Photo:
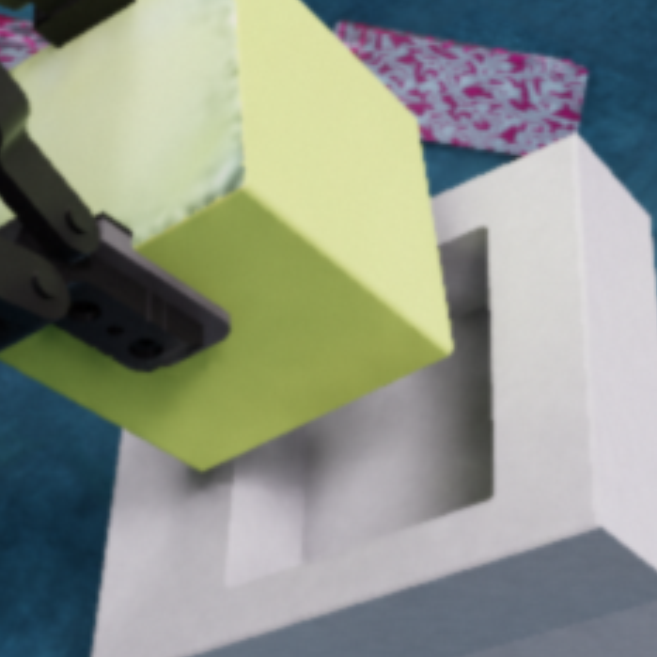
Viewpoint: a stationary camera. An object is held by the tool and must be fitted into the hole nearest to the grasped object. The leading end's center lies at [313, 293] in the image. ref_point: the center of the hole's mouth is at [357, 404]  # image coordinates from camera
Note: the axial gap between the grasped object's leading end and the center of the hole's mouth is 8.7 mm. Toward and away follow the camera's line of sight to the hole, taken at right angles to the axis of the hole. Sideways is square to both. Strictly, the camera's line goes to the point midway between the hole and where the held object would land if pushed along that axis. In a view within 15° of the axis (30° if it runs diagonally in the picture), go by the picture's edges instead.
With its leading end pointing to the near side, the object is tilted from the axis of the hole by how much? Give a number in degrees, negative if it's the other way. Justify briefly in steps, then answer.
If it were straight, the object would be seen about 53° from end-on
It's seen about 49° from end-on
Its back end leans 53 - 49 = 4° to the near side, so its leading end points to the far side
Final answer: -4

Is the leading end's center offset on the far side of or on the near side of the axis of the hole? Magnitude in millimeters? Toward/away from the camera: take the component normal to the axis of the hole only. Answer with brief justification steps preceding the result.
Leading end at [313, 293], hole at [357, 404]
Gap along the axis ≈ 8.7 mm
Pushed straight in, it lands at [336, 311]
Its miss has a component of 73.7 px to the far side
Scale that way ≈ 2.76 px/mm
Offset = 73.7 / 2.76 = 26.7 mm
Final answer: Far side, 26.7 mm

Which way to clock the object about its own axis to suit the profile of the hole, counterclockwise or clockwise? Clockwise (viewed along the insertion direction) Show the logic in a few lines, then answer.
Across its leading end, its midline runs from [197, 352] to [437, 229]
Matched to the hole, that would run from [197, 340] to [439, 242]
So it's rolled about 6° counterclockwise
Final answer: Clockwise

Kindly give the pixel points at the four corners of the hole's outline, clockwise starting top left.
[246, 327], [489, 223], [494, 498], [223, 589]

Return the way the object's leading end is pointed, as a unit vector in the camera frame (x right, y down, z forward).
[0.49, 0.40, 0.77]

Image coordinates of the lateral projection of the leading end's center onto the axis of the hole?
[334, 386]

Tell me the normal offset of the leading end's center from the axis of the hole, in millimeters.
30.2 mm
